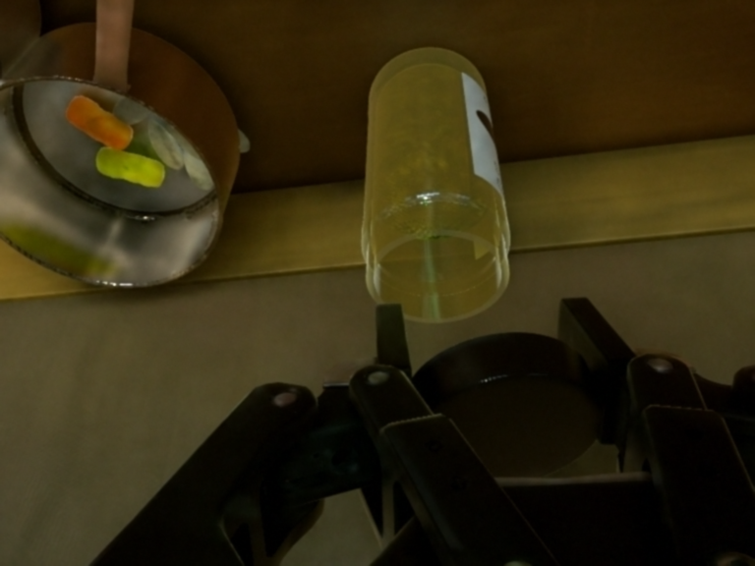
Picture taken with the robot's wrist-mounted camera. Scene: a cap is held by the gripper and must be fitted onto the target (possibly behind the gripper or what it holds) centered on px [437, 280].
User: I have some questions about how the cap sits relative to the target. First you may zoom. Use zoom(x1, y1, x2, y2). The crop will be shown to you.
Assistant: zoom(270, 140, 690, 560)
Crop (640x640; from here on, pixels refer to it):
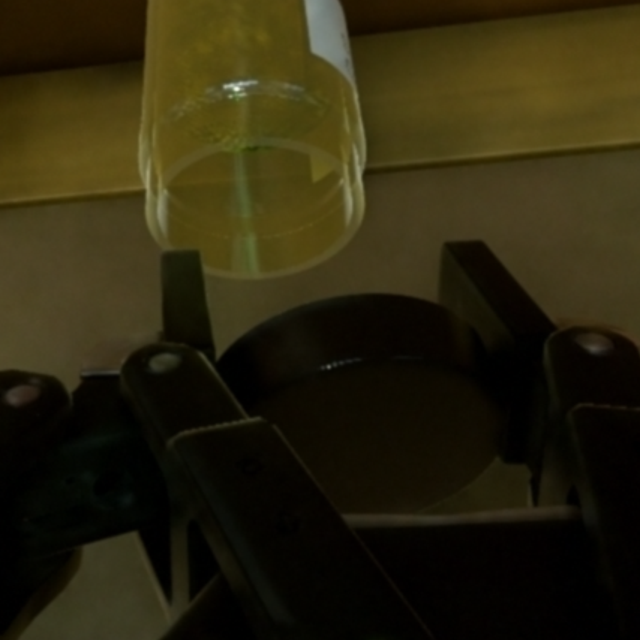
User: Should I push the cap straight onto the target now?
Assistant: Not yet. Tilt the cap's back end 5.7° left and 5.8° to the far side, pivoting on its leading end. Move the cap 12.2 mm left and 4.4 mm to the near side. Then push it straight on.
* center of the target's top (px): x=254, y=214
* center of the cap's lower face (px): x=343, y=387
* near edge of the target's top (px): x=244, y=137
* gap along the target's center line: 33.4 mm
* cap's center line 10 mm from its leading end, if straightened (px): x=350, y=446
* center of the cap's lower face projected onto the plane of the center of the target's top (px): x=324, y=224
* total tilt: 8.1°
